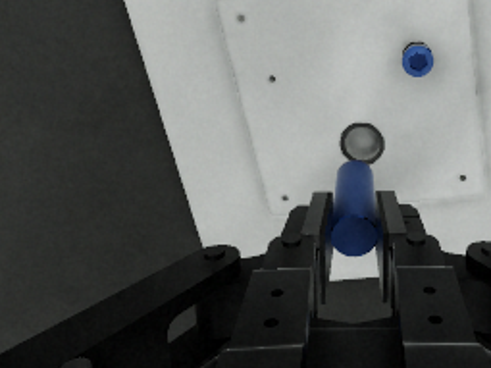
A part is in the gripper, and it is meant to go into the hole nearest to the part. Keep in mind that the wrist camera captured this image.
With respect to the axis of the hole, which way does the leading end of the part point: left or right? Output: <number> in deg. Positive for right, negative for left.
-7
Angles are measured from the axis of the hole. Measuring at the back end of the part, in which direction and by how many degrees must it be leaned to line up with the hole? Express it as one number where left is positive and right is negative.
+7°
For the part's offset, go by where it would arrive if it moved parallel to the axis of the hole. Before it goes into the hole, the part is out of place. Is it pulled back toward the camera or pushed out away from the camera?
Pushed out
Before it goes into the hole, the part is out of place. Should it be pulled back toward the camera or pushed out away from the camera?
Pulled back
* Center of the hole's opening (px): (362, 144)
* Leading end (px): (354, 176)
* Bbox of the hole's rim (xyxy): [344, 127, 379, 160]
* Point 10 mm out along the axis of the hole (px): (359, 151)
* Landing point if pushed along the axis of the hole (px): (361, 157)
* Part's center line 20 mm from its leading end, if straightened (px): (347, 196)
